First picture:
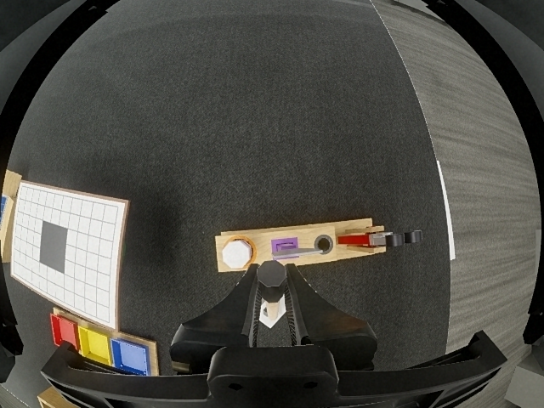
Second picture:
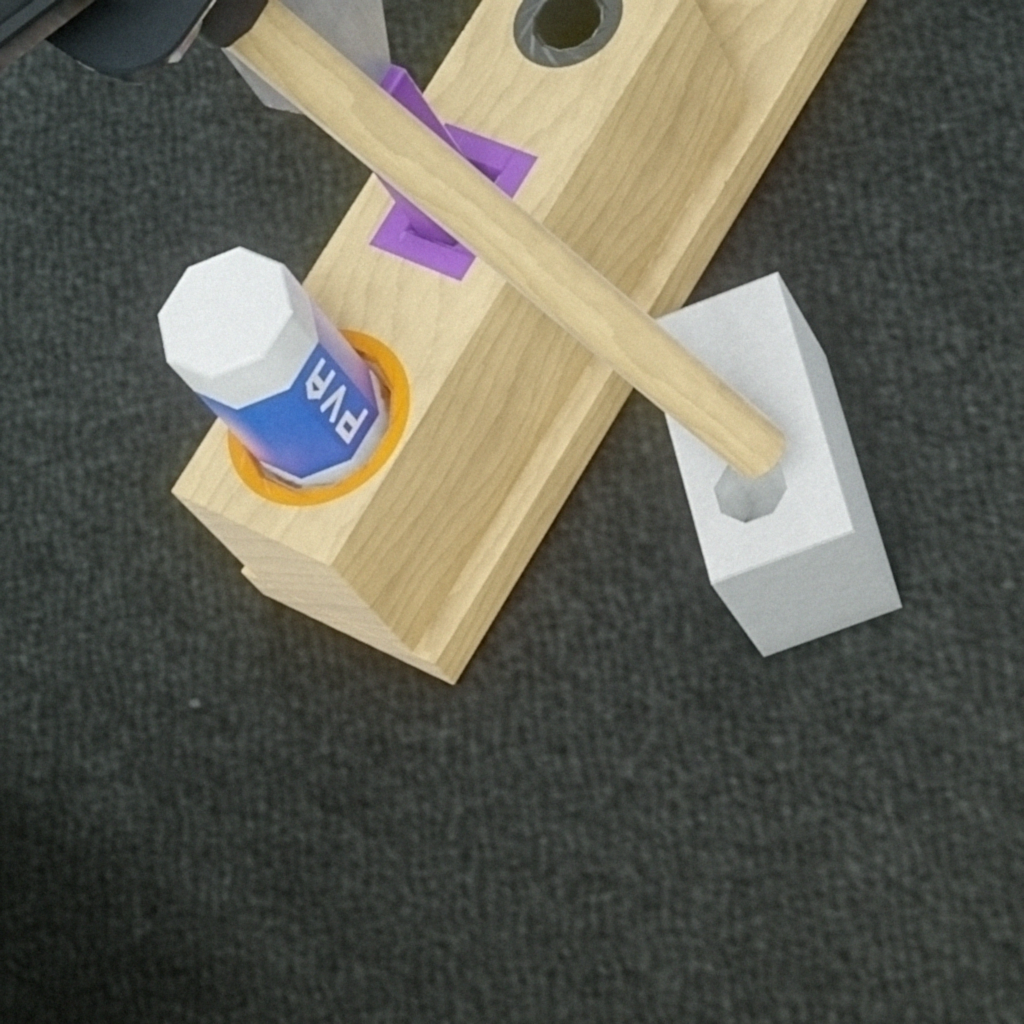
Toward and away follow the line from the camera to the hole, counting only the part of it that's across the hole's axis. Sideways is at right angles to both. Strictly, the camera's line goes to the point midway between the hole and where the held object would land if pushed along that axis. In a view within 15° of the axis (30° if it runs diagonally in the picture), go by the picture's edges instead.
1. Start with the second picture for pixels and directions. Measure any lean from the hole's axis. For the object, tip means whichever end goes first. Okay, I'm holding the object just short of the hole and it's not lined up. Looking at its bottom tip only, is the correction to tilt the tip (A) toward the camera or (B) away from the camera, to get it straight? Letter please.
B

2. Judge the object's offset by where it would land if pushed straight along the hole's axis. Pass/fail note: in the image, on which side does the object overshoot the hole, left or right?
Right

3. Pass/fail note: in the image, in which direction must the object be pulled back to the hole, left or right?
Left

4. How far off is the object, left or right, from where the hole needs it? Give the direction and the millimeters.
5.3 mm right

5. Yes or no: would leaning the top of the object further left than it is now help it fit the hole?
no

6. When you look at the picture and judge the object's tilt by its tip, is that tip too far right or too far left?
The tip is too far right.
